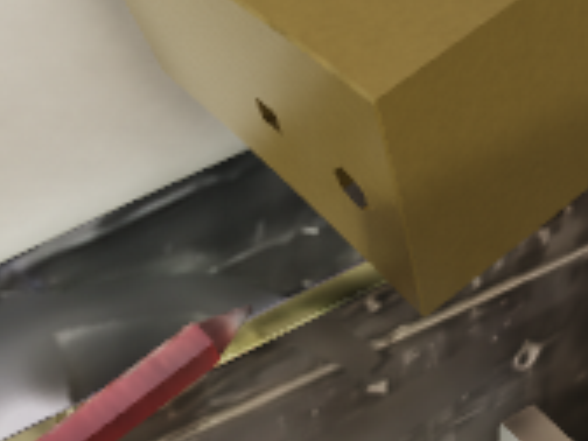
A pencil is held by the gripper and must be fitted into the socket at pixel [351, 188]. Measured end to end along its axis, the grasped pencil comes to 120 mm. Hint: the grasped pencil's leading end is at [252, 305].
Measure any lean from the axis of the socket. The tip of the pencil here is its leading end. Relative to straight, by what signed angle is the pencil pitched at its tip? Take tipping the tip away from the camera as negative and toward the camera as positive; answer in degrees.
-9°
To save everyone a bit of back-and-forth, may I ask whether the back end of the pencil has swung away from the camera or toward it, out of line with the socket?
Toward
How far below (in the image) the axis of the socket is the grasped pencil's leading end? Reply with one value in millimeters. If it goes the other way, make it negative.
5.6
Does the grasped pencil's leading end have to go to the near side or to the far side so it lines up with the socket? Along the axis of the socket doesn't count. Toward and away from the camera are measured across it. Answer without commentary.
near side
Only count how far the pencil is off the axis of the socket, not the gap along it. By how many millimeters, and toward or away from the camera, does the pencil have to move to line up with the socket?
9.6 mm toward the camera.
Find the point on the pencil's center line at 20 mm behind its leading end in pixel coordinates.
[157, 378]
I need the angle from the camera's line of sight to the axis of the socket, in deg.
74
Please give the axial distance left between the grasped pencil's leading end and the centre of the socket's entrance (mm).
22.8
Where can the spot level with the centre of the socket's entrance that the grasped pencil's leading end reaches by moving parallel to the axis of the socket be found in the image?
[360, 225]
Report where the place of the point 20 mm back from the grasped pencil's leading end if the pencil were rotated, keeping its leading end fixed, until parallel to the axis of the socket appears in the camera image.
[155, 378]
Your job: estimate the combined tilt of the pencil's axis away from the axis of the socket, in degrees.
9
